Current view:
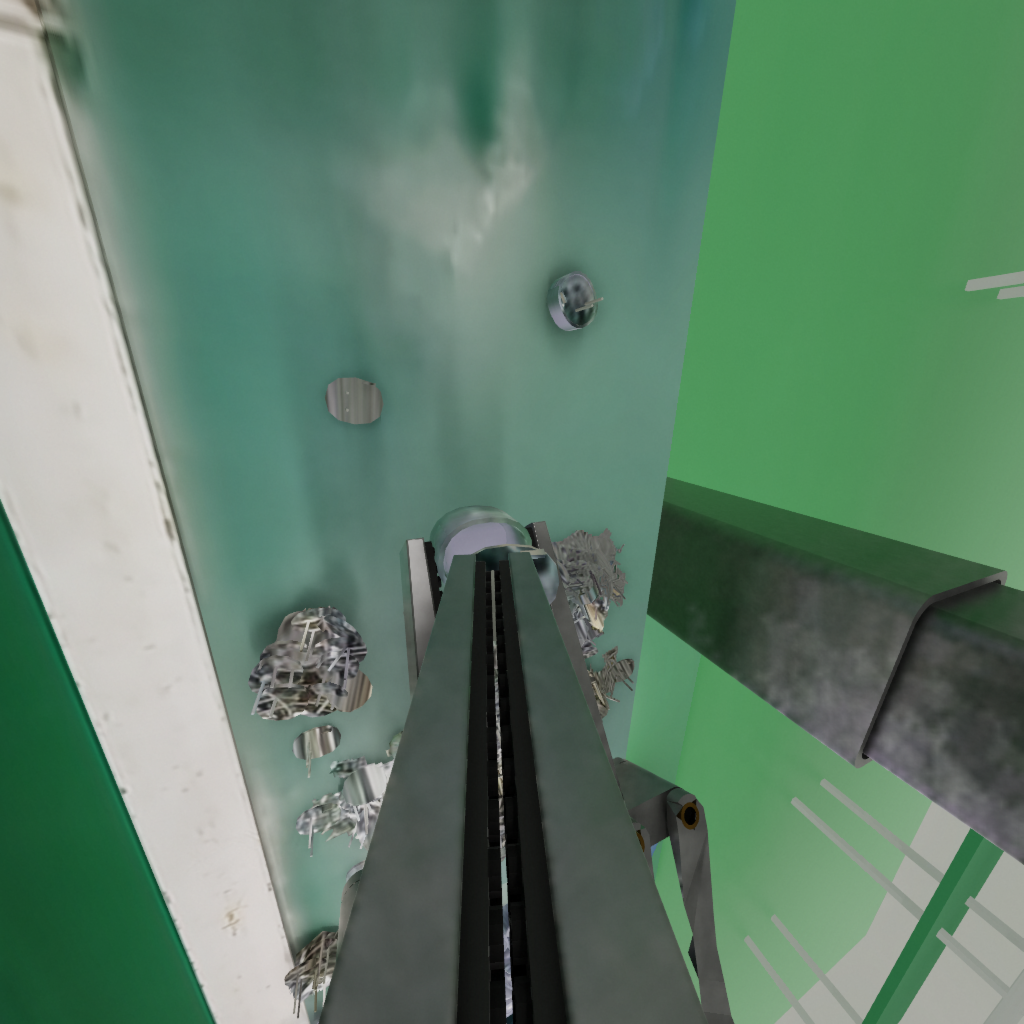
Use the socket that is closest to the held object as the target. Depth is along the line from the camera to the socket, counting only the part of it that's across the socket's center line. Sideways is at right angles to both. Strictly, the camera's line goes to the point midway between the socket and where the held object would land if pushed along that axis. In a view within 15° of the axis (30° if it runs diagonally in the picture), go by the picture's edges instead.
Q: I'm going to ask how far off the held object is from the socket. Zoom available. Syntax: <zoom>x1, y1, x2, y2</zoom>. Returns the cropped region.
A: <zoom>390, 500, 580, 690</zoom>
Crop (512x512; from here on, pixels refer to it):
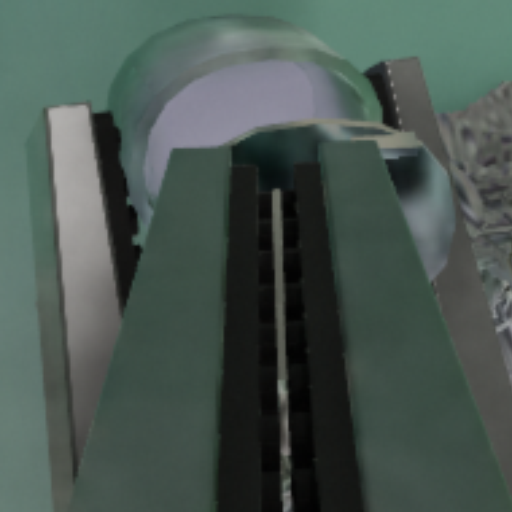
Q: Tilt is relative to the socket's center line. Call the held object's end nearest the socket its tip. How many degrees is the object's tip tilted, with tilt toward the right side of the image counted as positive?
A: 17°
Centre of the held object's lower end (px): (318, 220)
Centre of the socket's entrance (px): (261, 156)
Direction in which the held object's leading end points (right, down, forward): [-0.07, -0.35, 0.94]
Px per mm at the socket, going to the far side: 8.5
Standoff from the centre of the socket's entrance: 15 mm
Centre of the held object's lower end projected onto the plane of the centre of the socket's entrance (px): (261, 155)
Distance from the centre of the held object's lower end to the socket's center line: 0 mm
